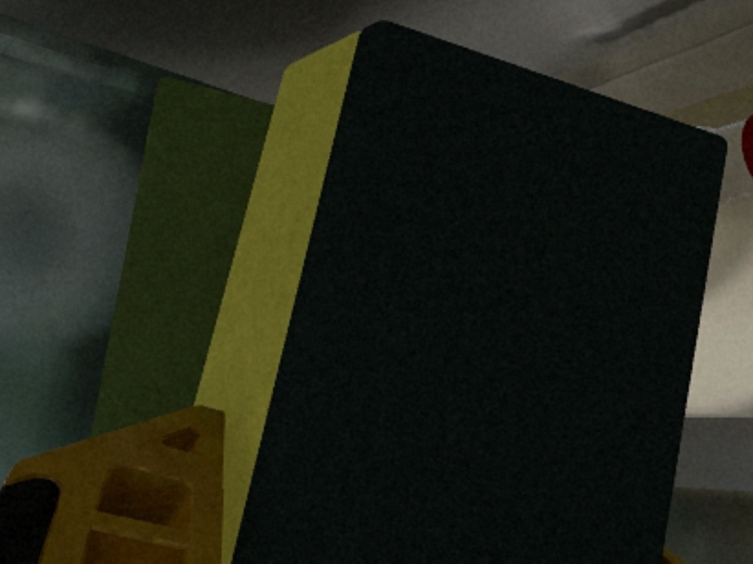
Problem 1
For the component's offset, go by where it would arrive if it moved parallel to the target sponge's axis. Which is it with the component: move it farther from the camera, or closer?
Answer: Move it closer to the camera, 5 mm.
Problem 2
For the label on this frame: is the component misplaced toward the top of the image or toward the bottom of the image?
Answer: Bottom
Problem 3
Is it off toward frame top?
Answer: No
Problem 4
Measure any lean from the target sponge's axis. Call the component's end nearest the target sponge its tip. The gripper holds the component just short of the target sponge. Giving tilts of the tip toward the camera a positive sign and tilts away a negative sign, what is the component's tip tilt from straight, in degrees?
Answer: -10°
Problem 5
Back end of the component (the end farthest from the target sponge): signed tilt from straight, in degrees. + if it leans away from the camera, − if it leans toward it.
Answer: -10°
